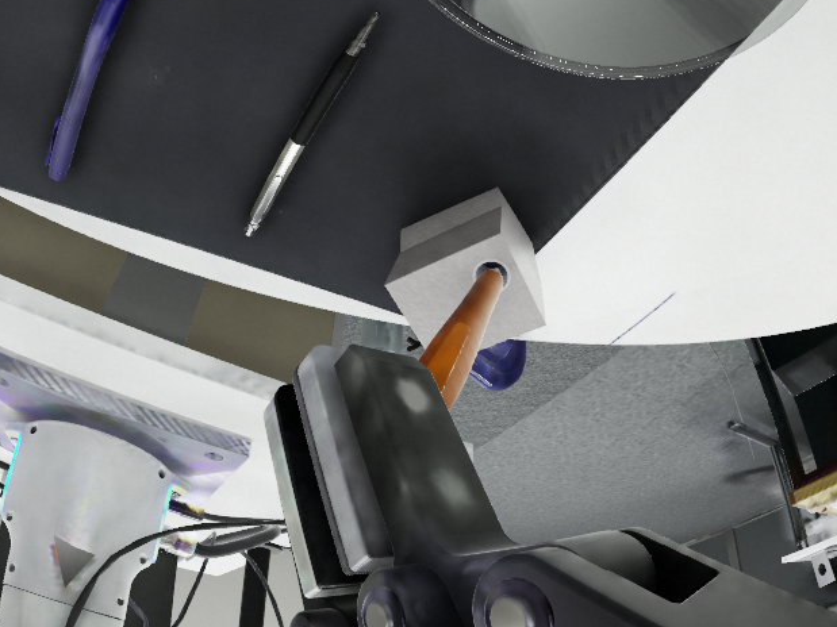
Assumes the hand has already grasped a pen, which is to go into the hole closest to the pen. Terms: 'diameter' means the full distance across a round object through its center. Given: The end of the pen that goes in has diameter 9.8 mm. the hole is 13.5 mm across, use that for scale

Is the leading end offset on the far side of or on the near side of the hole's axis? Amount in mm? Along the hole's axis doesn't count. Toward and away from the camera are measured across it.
near side, 3.7 mm
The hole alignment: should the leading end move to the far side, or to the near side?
far side
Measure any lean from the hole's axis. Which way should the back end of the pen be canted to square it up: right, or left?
It should be canted right.
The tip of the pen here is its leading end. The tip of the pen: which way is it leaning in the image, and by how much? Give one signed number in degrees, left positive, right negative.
-7°
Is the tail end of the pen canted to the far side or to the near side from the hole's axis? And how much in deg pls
near side, 10°
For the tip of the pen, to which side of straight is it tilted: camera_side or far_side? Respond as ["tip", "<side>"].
["tip", "far_side"]
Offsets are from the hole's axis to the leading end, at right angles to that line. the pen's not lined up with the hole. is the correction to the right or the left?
to the left
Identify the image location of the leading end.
(496, 271)
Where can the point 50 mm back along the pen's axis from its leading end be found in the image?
(475, 309)
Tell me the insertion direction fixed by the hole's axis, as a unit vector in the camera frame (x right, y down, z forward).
[0.18, -0.54, 0.82]
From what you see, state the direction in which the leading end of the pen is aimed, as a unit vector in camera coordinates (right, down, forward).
[0.30, -0.38, 0.88]
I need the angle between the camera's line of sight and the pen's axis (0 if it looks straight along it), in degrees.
16°
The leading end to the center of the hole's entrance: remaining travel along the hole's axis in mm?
2.1 mm
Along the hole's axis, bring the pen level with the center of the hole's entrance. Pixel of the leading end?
(496, 268)
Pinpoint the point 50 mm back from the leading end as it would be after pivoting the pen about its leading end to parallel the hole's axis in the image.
(492, 335)
